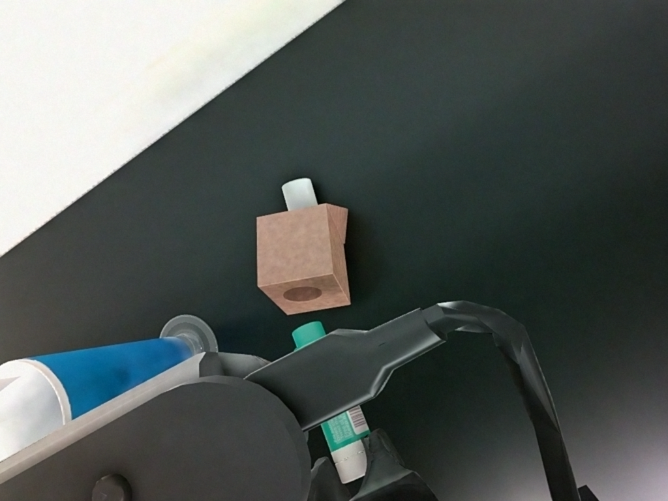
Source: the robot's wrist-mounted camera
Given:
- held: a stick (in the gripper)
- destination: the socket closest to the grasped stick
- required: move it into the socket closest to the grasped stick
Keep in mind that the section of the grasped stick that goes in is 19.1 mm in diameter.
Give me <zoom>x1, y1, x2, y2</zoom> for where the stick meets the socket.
<zoom>170, 200, 450, 480</zoom>
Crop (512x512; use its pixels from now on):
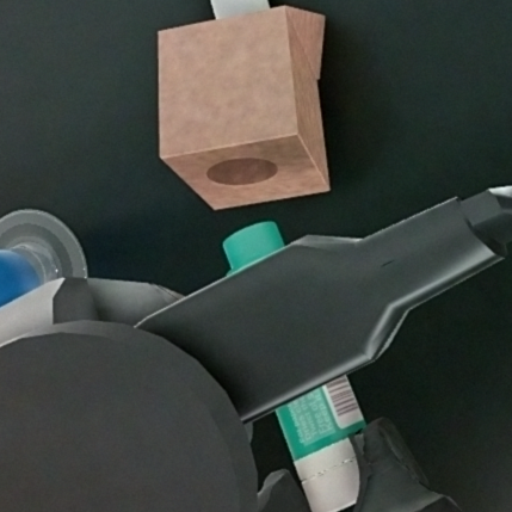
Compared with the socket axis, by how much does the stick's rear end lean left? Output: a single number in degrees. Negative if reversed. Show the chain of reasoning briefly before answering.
Leading end at (249, 234)
50 mm back along its center line: (322, 422)
If it were straight, that would be at (263, 437)
The difference has a component of 60.5 px right
At about 4.16 px/mm, that's 60.5 / 4.16 = 14.5 mm
Its rear end leans asin(14.5 / 50) = 17° that way, so its leading end points left
So: -17
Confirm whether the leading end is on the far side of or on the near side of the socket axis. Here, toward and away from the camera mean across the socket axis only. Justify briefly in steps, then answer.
Leading end at (249, 234), socket at (242, 172)
Gap along the axis ≈ 24.1 mm
Pushed straight in, it lands at (244, 151)
Its miss has a component of 20.0 px to the near side
Scale that way ≈ 1.31 px/mm
Offset = 20.0 / 1.31 = 15.3 mm
So: Near side
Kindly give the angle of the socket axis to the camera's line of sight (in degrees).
68°
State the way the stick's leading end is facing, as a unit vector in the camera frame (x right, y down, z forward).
[-0.38, -0.83, 0.40]
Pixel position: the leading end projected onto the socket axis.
(247, 250)
